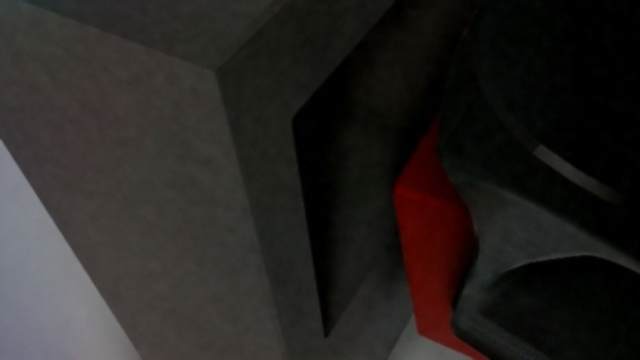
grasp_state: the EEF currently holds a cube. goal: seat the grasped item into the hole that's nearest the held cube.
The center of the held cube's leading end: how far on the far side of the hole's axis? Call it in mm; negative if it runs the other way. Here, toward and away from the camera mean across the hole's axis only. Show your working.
Leading end at x=459, y=173, hole at x=397, y=136
Gap along the axis ≈ 5.3 mm
Pushed straight in, it lands at x=434, y=164
Its miss has a component of 44.2 px away from the camera
Scale that way ≈ 1.56 px/mm
Offset = 44.2 / 1.56 = 28.3 mm
Answer: +28.3
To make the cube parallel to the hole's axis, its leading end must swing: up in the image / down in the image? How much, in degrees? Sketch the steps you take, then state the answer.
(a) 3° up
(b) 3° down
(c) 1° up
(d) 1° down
Leading end at x=459, y=173
10 mm back along its center line: x=509, y=188
If it were straight, that would be at x=508, y=191
The difference has a component of 3.4 px up in the image
At about 5.3 px/mm, that's 3.4 / 5.3 = 0.6 mm
Its tail end leans asin(0.6 / 10) = 3° that way, so its leading end points down in the image
Answer: a
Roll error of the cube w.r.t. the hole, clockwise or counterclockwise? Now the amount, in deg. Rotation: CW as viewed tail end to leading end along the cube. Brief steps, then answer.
Across its leading end, its midline runs from x=403, y=273 to x=506, y=90
Matched to the hole, that would run from x=402, y=267 to x=505, y=96
So it's rolled about 4° counterclockwise
Answer: 4° counterclockwise
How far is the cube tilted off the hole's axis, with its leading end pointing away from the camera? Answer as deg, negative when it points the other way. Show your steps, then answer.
Leading end at x=459, y=173
10 mm back along its center line: x=509, y=188
If it were straight, that would be at x=508, y=191
The difference has a component of 0.5 px toward the camera
At about 0.74 px/mm, that's 0.5 / 0.74 = 0.7 mm
Its tail end leans asin(0.7 / 10) = 4° that way, so its leading end points away from the camera
Answer: +4
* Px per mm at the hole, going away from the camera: 2.0
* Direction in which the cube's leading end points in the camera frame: [-0.84, -0.29, 0.45]
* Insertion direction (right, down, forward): [-0.85, -0.35, 0.39]
